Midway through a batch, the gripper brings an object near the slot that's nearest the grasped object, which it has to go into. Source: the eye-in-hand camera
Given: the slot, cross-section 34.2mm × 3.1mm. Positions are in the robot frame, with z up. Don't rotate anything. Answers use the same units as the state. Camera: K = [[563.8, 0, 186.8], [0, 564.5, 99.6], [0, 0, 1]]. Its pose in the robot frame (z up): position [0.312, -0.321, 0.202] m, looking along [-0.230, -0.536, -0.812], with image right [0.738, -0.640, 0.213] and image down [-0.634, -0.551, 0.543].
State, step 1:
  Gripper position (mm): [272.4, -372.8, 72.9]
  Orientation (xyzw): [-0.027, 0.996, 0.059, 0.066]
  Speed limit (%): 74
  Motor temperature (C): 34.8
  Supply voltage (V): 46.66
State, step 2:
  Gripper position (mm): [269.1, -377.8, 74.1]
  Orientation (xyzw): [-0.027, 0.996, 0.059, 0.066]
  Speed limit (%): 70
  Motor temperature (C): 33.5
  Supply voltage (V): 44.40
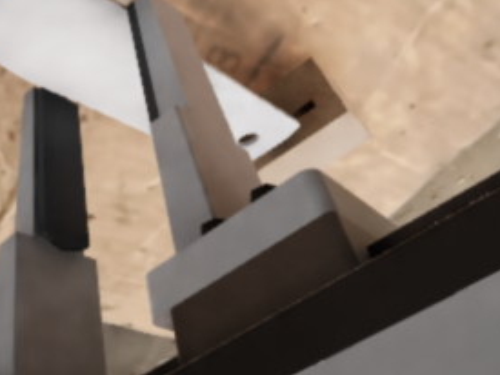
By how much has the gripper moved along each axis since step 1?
[-3.3, -5.0, 1.2]
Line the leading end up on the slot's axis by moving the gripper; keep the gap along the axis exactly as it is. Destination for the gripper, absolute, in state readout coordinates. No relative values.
[276.1, -375.5, 69.0]
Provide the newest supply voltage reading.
44.40 V
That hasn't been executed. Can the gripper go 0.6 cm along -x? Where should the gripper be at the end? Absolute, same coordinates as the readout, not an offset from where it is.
[263.1, -377.8, 74.1]
